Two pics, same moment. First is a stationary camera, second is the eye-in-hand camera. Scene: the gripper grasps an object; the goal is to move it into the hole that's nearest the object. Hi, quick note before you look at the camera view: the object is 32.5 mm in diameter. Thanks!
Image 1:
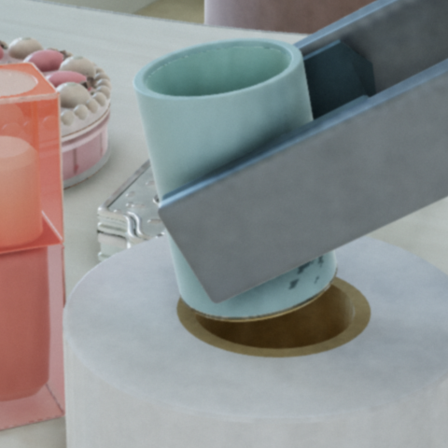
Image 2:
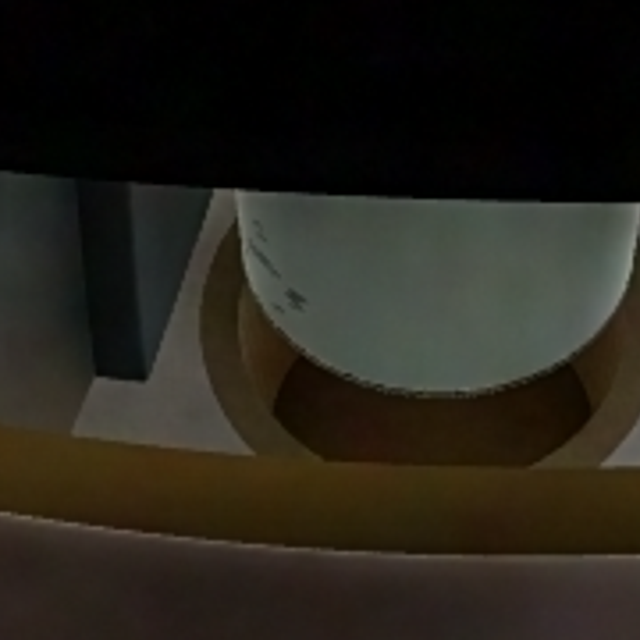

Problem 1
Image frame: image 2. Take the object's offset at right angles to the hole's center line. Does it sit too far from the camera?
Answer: Yes.

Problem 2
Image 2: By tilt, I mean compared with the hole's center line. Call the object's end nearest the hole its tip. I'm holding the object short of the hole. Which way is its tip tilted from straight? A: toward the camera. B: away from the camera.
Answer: A

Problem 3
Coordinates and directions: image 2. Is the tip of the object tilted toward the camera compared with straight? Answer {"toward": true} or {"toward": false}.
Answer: {"toward": true}
